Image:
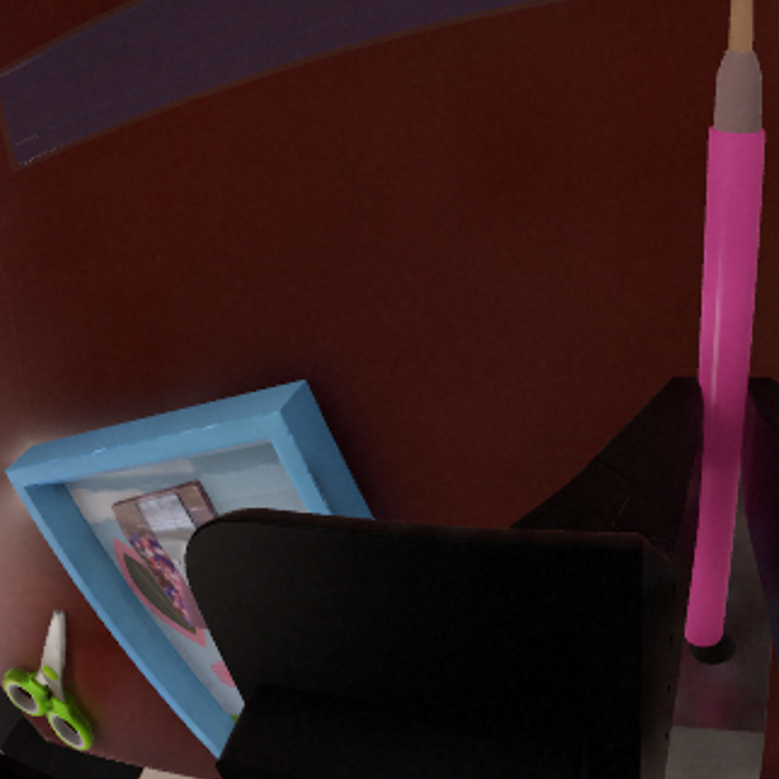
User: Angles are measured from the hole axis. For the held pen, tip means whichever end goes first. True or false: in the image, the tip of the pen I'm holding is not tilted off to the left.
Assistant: False

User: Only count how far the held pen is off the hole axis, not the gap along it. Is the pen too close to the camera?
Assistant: No.

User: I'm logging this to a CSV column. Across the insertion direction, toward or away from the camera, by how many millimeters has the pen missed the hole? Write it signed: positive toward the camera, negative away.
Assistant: -2.0

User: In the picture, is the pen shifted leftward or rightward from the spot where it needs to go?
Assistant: It's shifted leftward.

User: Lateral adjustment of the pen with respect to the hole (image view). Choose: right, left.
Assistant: Right
